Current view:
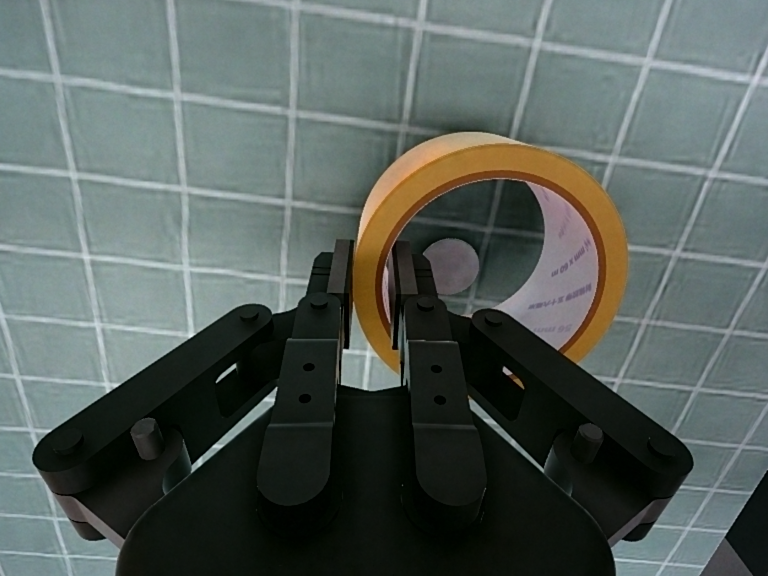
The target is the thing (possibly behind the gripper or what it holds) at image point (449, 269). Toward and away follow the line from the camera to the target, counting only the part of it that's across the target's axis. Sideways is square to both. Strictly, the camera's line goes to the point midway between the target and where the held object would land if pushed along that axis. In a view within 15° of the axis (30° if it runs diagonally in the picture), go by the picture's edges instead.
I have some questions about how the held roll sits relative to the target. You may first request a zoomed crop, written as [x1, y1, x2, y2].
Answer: [270, 90, 600, 420]
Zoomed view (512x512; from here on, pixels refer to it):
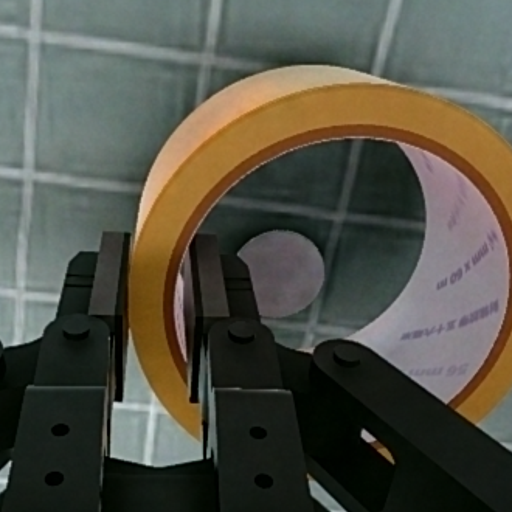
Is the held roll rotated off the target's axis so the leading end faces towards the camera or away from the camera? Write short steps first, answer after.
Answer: Leading end at (299, 235)
50 mm back along its center line: (337, 299)
If it were straight, that would be at (338, 313)
The difference has a component of 13.2 px towards the camera
At about 3.82 px/mm, that's 13.2 / 3.82 = 3.5 mm
Its rear end leans asin(3.5 / 50) = 4° that way, so its leading end points away from the camera
=> away
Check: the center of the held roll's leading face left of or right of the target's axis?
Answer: right
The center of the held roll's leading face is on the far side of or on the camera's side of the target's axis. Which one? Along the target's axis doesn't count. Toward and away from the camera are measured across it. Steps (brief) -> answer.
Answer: Leading end at (299, 235), target at (279, 278)
Gap along the axis ≈ 3.2 mm
Pushed straight on, it lands at (297, 231)
Its miss has a component of 36.0 px towards the camera
Scale that way ≈ 3.02 px/mm
Offset = 36.0 / 3.02 = 11.9 mm
=> camera's side
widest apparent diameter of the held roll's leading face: 331 px
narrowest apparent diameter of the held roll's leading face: 305 px
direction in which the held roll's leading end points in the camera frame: [-0.01, -0.38, 0.92]
